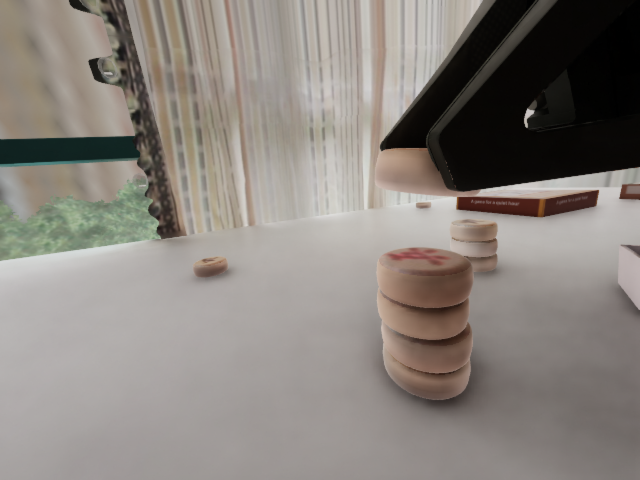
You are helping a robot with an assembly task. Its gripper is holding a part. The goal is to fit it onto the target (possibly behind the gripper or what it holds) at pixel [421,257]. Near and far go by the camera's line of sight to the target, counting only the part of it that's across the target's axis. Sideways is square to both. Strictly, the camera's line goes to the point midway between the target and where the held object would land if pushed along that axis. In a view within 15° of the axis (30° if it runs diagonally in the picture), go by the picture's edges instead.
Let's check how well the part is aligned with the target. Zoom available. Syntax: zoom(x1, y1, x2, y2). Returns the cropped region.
zoom(310, 100, 530, 320)
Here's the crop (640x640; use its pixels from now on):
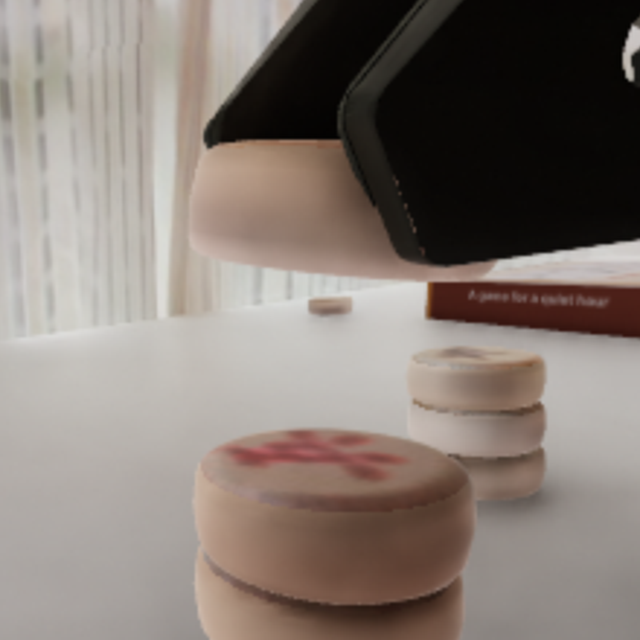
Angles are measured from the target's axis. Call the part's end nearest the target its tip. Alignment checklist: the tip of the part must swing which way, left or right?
right
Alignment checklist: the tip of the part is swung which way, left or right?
left
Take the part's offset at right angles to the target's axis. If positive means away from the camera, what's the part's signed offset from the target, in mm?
-2 mm
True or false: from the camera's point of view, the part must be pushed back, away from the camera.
True
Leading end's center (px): [327, 265]
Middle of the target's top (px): [325, 458]
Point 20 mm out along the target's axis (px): [328, 262]
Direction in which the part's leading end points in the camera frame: [-0.06, 0.95, 0.30]
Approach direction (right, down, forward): [0.09, 0.97, 0.24]
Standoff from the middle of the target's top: 20 mm
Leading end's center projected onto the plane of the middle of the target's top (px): [325, 465]
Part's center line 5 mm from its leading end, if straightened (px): [328, 210]
